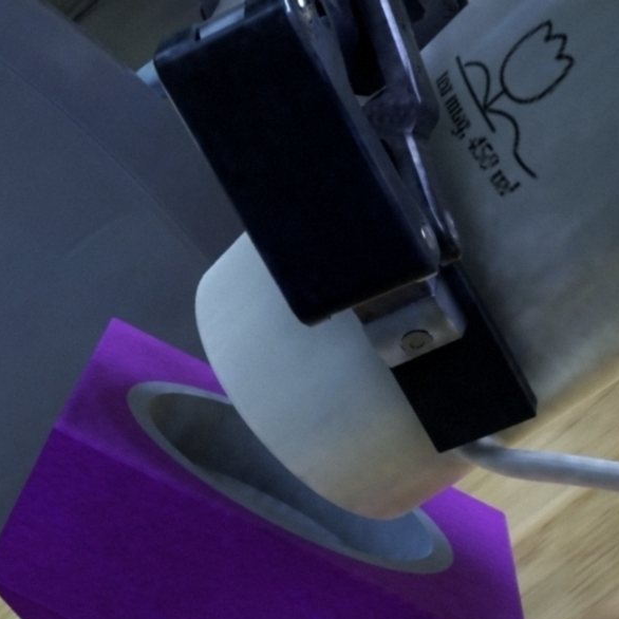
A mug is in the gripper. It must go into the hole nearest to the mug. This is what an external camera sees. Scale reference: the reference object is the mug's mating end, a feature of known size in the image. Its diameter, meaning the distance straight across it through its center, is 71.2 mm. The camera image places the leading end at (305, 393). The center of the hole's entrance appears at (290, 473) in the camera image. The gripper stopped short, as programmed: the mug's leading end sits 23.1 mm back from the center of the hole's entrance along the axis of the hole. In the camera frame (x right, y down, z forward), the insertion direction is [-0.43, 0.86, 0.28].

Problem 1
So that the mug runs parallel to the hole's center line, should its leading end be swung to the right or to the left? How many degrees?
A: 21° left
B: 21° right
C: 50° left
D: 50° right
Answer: B
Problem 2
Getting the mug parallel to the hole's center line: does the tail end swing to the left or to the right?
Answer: Left
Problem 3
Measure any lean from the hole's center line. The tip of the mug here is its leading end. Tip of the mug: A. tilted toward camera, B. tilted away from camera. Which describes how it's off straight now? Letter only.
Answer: B
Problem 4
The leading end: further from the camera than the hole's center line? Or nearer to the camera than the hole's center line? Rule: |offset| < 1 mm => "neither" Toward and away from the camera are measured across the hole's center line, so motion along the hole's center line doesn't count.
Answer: Nearer
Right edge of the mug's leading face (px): (411, 504)
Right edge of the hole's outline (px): (432, 549)
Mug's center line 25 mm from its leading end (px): (388, 325)
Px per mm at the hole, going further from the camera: 1.1
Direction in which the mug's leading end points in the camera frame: [-0.66, 0.58, 0.48]
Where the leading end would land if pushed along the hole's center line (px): (257, 482)
